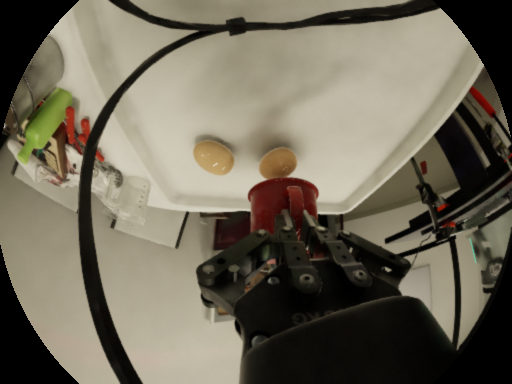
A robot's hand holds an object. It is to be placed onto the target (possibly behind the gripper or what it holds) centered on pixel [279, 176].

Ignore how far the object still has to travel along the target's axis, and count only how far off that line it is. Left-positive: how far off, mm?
-3.0 mm

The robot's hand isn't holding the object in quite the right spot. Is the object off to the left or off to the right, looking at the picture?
It's off to the right.
